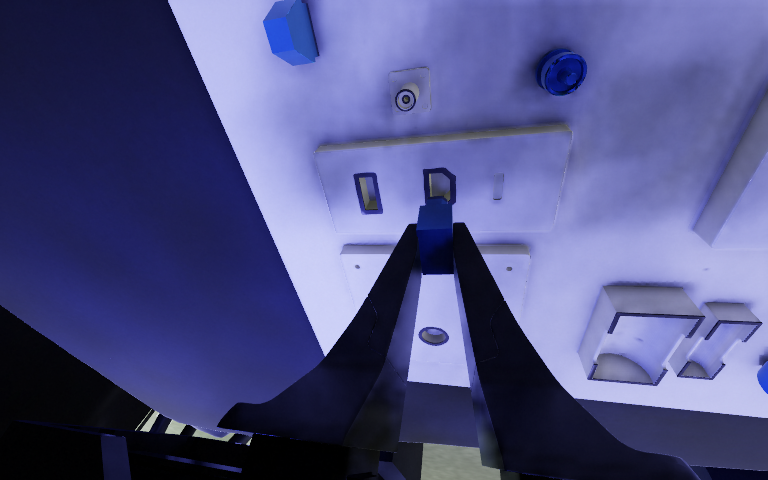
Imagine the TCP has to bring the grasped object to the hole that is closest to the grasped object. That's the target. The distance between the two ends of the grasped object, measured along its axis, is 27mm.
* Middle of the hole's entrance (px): [439, 190]
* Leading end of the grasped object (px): [438, 213]
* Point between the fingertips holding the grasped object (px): [433, 231]
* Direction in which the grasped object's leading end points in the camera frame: [0.17, -0.60, 0.78]
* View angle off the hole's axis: 27 deg
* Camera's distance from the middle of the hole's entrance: 15.4 cm
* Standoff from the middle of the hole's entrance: 26 mm
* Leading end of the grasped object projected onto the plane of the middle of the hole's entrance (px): [441, 185]

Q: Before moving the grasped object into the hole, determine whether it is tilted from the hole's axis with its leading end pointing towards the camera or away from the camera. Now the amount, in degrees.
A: Towards, 1 deg

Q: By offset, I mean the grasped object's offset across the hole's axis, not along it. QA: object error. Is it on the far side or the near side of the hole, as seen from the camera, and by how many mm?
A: Near side, 3 mm
